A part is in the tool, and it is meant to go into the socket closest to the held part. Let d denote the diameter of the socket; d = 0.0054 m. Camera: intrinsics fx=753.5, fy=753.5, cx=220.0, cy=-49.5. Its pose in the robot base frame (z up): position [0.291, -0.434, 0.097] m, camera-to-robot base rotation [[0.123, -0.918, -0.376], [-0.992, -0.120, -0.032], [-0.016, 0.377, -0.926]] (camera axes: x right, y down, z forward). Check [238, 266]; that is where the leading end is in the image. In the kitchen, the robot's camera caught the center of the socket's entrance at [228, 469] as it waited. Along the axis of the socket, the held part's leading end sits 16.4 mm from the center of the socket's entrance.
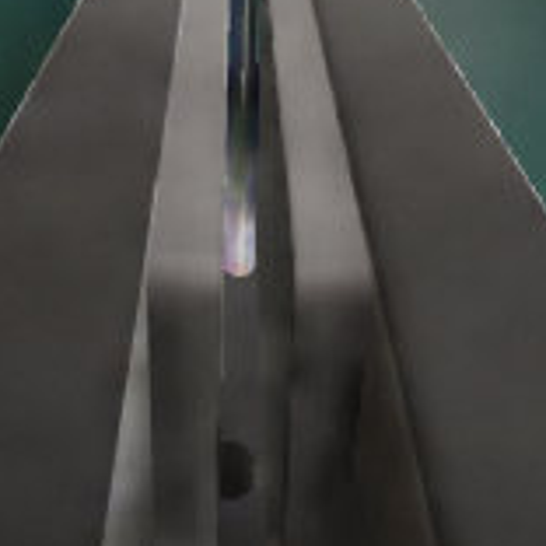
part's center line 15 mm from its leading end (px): [241, 129]
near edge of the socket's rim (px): [227, 499]
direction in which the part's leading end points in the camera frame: [-0.01, 0.95, 0.31]
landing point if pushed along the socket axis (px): [233, 386]
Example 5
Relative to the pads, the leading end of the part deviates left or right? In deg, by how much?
0°
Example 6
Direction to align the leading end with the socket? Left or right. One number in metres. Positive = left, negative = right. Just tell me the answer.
0.000
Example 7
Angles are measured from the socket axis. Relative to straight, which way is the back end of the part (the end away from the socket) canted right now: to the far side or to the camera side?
Far side
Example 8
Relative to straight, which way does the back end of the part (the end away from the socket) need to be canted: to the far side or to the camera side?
Camera side
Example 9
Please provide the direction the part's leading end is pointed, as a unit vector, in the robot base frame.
[-0.99, -0.11, 0.08]
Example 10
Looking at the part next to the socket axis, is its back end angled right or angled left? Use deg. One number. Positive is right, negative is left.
-1
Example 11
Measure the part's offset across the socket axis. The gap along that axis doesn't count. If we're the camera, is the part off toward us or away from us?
away from us
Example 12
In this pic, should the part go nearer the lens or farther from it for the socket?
Nearer
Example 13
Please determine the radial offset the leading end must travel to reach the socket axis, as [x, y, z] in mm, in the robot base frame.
[0.0, 0.4, 8.5]
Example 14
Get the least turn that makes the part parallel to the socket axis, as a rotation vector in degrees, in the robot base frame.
[0, -4, -1]
